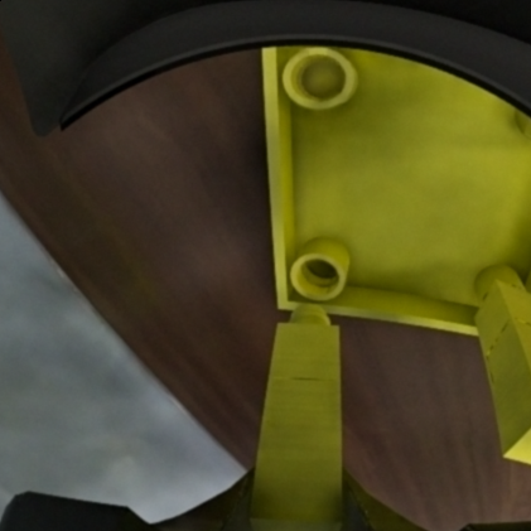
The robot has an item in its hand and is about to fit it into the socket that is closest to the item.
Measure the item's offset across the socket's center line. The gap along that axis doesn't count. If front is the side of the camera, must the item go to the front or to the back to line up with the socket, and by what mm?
To the front, 15 mm.
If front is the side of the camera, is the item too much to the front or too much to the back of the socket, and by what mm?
Too much to the back, 15 mm.
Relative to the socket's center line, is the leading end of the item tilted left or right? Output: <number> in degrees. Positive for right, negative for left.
-8
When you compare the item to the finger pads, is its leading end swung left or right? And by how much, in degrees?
0°
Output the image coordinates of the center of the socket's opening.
(317, 277)
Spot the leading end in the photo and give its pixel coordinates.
(309, 317)
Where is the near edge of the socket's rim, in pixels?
(323, 259)
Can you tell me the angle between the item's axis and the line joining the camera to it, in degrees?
37
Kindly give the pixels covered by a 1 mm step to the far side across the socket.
1.5
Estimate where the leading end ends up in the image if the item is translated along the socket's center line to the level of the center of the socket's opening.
(315, 299)
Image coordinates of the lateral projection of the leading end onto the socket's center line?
(311, 295)
